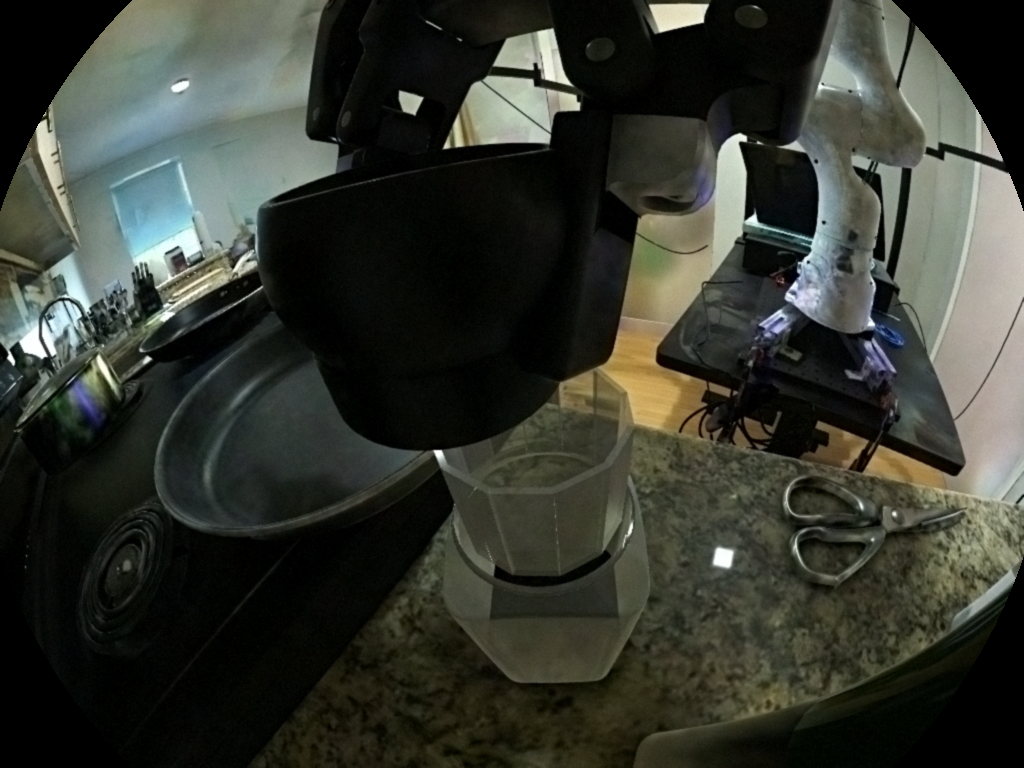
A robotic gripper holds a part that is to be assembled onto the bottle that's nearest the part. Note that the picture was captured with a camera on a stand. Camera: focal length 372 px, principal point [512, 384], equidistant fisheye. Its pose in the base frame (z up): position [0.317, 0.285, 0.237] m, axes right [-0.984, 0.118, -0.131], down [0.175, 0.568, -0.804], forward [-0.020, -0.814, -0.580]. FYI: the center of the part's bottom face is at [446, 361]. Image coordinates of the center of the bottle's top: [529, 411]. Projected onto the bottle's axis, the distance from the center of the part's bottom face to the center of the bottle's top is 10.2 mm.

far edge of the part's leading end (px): [443, 308]
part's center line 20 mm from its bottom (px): [427, 268]
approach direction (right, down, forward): [0.13, 0.80, 0.58]
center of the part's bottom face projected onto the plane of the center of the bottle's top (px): [457, 401]
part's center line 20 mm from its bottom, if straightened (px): [423, 267]
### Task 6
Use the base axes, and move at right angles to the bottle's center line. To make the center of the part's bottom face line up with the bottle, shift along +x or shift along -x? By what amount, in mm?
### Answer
14 mm -x
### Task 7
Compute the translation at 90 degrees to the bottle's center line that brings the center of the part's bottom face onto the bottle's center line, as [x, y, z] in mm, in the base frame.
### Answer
[-14.4, 7.7, 0.0]
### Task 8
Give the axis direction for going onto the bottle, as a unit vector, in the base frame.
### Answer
[0.00, 0.00, -1.00]
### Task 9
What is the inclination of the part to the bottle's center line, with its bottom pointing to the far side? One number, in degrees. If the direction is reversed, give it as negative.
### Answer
4.3
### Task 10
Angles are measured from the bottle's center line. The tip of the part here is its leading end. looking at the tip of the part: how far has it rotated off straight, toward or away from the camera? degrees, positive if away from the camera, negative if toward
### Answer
+4.3°
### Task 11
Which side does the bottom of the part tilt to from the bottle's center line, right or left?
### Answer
left
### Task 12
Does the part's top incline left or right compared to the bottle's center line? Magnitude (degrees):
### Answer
2.3° right
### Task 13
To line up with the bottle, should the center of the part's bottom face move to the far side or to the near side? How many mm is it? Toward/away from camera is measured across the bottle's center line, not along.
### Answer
9 mm to the near side
